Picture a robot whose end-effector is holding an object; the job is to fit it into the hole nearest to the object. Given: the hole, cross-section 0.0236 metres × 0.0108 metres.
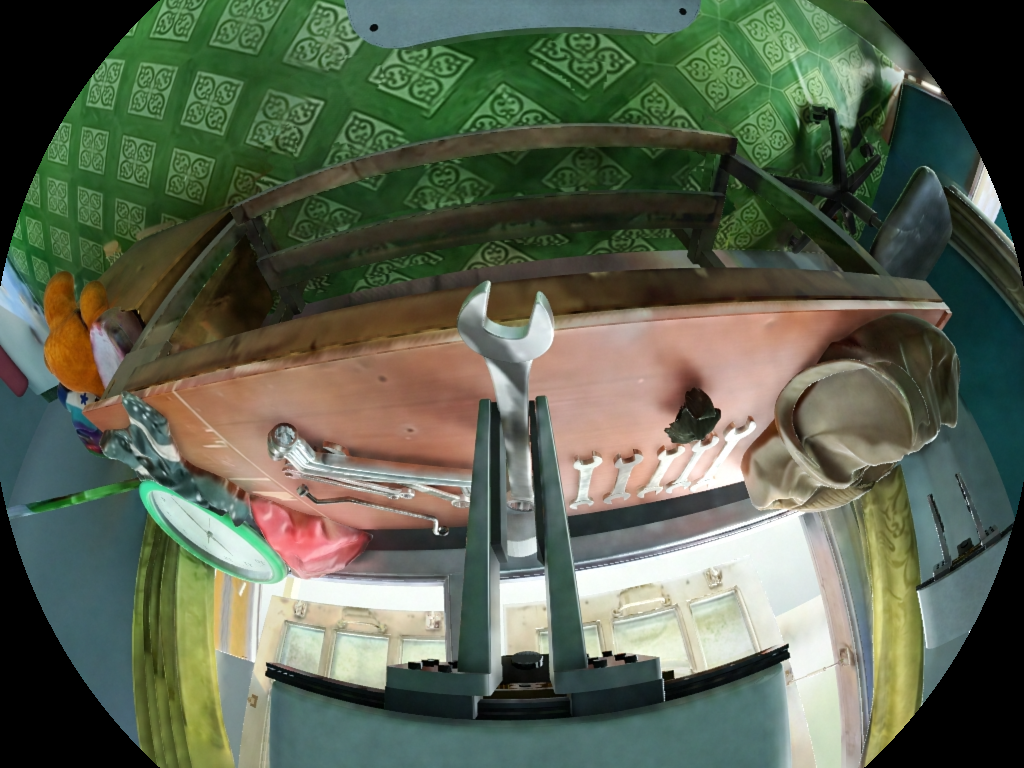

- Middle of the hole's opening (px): (516, 505)
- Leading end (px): (523, 506)
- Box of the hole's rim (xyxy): [496, 495, 536, 515]
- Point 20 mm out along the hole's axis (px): (514, 493)
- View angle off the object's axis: 20°
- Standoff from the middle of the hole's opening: 4.5 mm
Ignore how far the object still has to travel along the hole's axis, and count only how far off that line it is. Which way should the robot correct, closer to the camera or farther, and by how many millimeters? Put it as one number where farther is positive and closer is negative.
+2.6 mm
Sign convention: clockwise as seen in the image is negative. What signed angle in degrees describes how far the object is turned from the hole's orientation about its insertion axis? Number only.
-12
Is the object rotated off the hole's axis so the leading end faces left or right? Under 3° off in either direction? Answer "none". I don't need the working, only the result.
none
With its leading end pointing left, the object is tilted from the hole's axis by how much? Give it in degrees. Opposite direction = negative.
0
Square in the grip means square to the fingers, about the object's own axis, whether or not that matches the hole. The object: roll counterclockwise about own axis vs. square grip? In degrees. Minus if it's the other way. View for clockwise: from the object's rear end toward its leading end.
-9
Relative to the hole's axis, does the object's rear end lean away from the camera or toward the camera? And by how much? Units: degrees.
Away, 1°
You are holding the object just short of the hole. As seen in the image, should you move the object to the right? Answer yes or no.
No
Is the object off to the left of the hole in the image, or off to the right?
It's off to the right.
